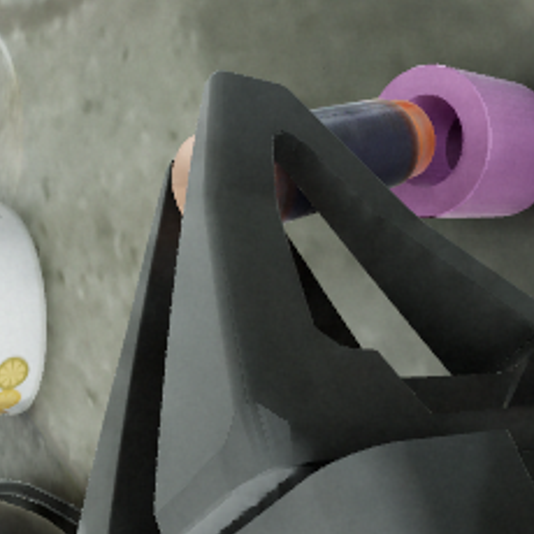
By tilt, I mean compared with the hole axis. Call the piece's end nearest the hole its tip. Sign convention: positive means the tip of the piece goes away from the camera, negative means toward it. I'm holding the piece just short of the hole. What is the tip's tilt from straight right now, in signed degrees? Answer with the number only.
7
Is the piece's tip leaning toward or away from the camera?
It's leaning away from the camera.
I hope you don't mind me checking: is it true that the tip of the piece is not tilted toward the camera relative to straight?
Yes
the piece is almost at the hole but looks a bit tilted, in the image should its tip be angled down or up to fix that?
its tip should be angled down.
